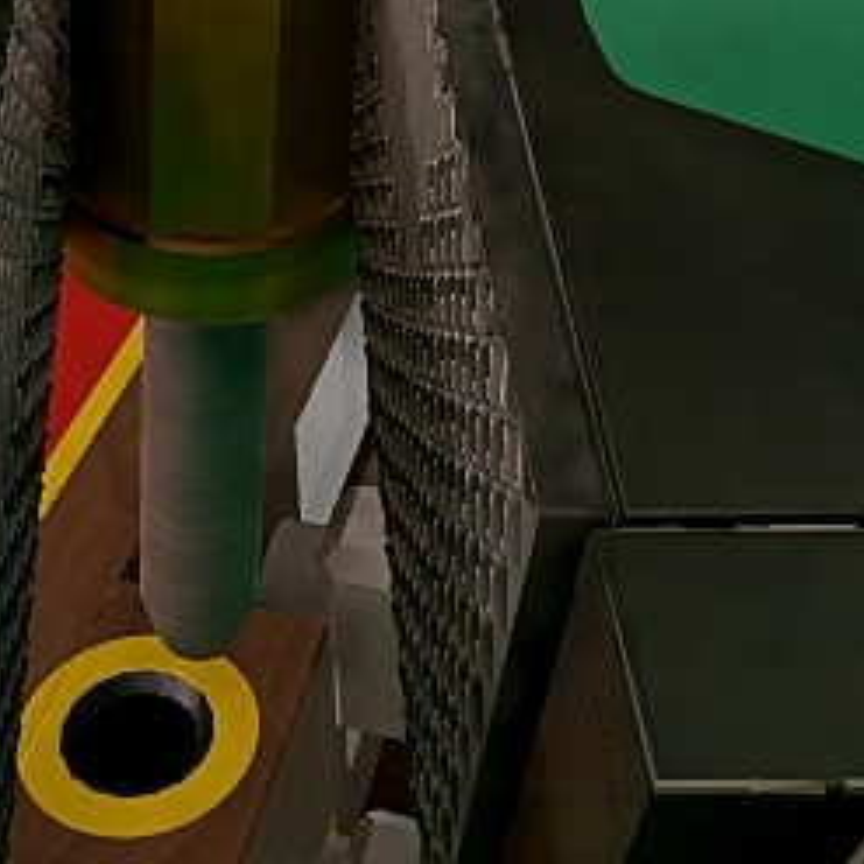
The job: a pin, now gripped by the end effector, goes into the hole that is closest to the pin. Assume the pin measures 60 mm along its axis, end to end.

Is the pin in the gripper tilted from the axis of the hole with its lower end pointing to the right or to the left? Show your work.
Lower end at x=198, y=633
30 mm back along its center line: x=211, y=123
If it were straight, that would be at x=149, y=123
The difference has a component of 61.6 px to the right
At about 22.48 px/mm, that's 61.6 / 22.48 = 2.7 mm
Its back end leans asin(2.7 / 30) = 5° that way, so its lower end points to the left
Answer: left
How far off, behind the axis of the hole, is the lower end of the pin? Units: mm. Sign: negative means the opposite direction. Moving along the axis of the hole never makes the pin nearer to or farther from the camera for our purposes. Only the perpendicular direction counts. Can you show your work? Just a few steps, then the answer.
Lower end at x=198, y=633, hole at x=137, y=729
Gap along the axis ≈ 6.6 mm
Pushed straight in, it lands at x=207, y=726
Its miss has a component of 8.3 px toward the viewer
Scale that way ≈ 15.28 px/mm
Offset = 8.3 / 15.28 = 0.5 mm
Answer: -0.5
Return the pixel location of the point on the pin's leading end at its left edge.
x=150, y=637
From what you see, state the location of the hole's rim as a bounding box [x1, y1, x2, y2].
[70, 675, 204, 787]
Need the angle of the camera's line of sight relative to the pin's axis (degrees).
44°
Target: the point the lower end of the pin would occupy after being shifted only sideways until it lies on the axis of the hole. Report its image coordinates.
x=126, y=636
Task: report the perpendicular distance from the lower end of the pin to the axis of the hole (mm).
3.8 mm
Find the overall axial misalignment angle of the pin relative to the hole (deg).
5°
